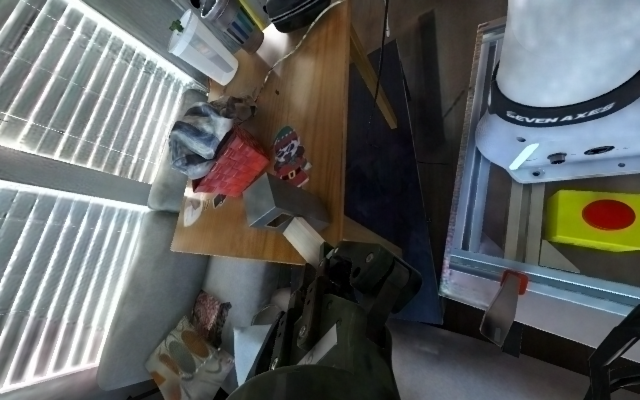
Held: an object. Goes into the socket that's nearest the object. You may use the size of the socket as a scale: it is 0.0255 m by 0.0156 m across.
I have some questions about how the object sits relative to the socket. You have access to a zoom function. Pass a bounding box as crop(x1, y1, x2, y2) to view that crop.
crop(230, 200, 330, 300)
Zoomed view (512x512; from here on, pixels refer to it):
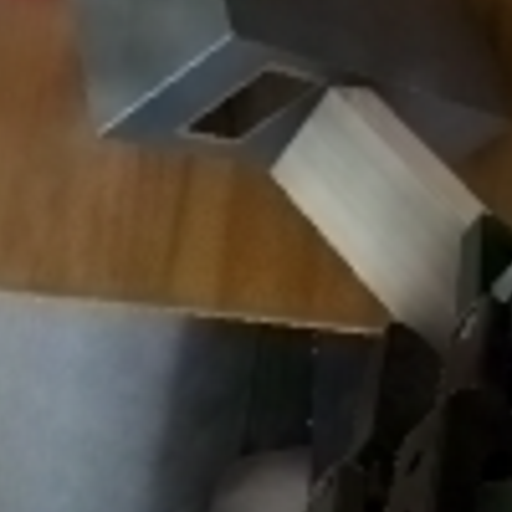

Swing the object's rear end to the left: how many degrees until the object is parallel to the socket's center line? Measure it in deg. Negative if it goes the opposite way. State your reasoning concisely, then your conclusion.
Leading end at (319, 128)
30 mm back along its center line: (408, 224)
If it were straight, that would be at (357, 257)
The difference has a component of 57.3 px to the right
At about 4.92 px/mm, that's 57.3 / 4.92 = 11.6 mm
Its rear end leans asin(11.6 / 30) = 23° that way, so its leading end points to the left
Answer: 23

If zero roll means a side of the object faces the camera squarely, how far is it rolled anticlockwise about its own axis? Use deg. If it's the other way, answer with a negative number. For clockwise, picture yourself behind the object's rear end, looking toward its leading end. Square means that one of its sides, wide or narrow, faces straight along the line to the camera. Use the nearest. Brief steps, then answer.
Across its leading end, its midline runs from (288, 171) to (350, 85)
Square to the camera, that would run from (277, 168) to (360, 90)
So it's rolled about 25° anticlockwise
Answer: 25

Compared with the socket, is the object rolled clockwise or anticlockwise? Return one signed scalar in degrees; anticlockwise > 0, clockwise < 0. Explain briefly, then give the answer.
Across its leading end, its midline runs from (288, 171) to (350, 85)
Matched to the socket, that would run from (288, 171) to (350, 85)
So it's rolled about 0°
Answer: 0

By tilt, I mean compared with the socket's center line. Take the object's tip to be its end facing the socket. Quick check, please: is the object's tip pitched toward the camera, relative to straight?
No

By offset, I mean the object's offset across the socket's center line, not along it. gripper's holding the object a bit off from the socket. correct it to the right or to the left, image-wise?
to the left

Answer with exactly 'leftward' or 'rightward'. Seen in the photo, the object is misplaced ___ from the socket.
rightward
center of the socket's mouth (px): (251, 106)
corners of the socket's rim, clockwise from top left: (183, 129), (267, 69), (318, 83), (237, 140)
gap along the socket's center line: 6.2 mm
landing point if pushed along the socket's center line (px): (312, 104)
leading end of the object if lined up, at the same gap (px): (258, 131)
